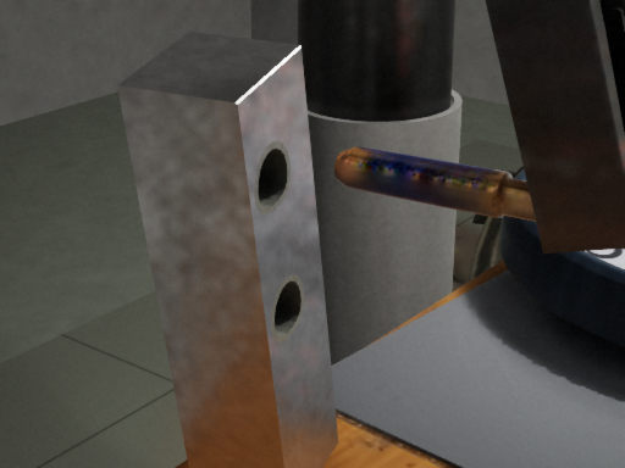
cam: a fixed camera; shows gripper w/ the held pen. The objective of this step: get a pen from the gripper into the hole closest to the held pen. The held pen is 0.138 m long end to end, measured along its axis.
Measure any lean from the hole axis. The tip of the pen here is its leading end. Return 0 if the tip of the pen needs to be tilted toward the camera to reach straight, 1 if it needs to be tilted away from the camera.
0
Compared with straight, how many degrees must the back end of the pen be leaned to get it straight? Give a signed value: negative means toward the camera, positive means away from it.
+3°
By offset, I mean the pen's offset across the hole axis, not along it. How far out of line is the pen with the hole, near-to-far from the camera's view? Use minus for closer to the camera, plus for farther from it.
-9.9 mm
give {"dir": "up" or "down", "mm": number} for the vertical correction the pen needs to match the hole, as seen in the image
{"dir": "down", "mm": 6.9}
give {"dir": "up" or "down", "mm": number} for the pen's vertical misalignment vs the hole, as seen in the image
{"dir": "up", "mm": 6.9}
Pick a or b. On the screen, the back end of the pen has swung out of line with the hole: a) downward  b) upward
a
